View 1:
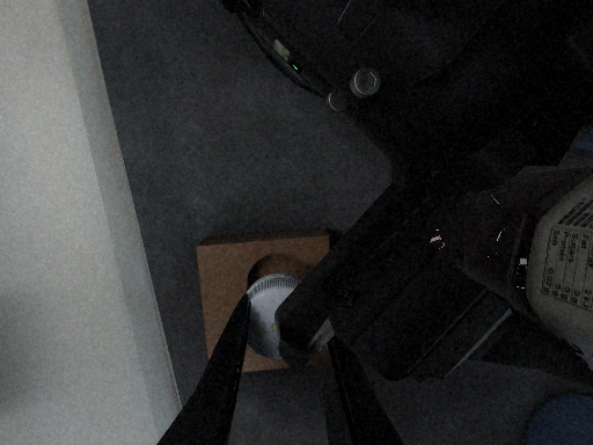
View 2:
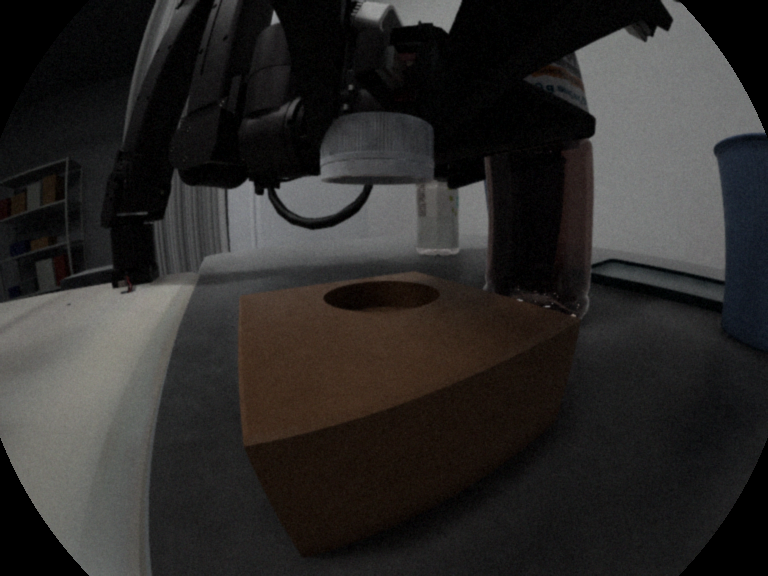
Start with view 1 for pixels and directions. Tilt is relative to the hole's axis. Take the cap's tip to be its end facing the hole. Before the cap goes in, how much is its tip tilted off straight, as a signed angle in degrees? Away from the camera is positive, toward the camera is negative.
-4°
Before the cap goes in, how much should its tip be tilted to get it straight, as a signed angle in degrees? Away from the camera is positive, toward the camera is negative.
+4°
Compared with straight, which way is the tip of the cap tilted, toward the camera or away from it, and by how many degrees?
Toward the camera, 4°
